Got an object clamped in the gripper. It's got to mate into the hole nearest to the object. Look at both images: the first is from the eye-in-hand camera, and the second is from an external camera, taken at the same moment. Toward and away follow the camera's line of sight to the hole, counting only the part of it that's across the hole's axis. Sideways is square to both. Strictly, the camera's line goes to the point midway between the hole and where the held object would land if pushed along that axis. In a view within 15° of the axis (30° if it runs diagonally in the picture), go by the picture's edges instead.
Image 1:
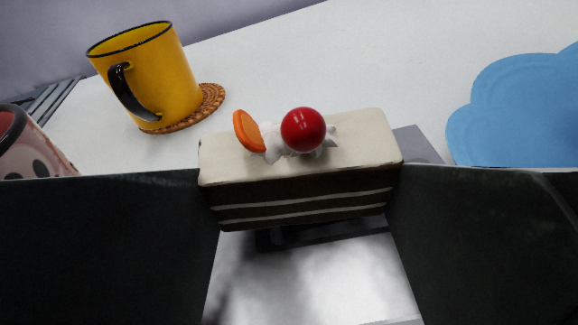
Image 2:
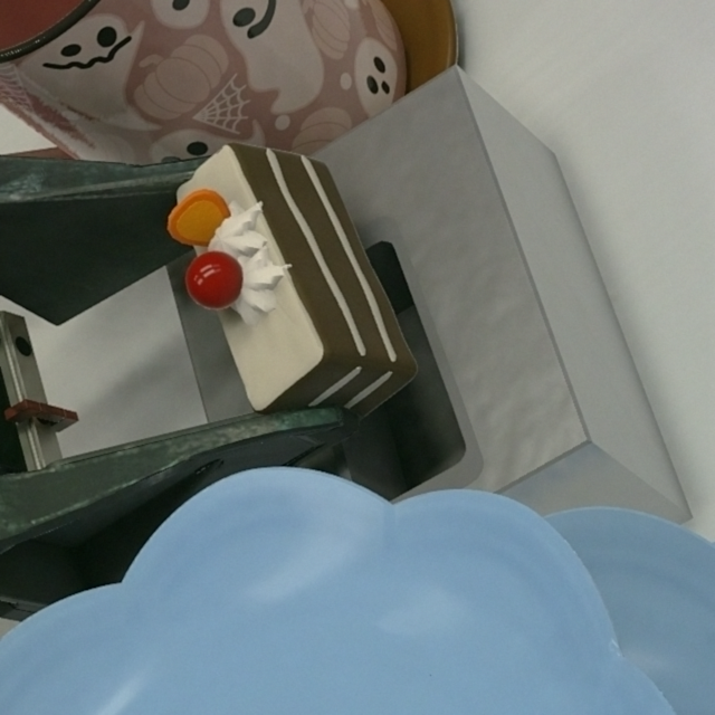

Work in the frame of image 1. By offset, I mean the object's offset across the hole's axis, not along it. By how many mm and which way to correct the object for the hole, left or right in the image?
19.6 mm right

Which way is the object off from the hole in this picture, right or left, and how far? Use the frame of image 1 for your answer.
Left, 19.6 mm

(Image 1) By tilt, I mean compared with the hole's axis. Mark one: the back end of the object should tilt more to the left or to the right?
left

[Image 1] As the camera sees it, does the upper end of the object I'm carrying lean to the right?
Yes

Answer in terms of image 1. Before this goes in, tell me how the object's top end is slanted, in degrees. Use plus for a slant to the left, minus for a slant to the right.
-9°

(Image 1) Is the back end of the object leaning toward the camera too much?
Yes
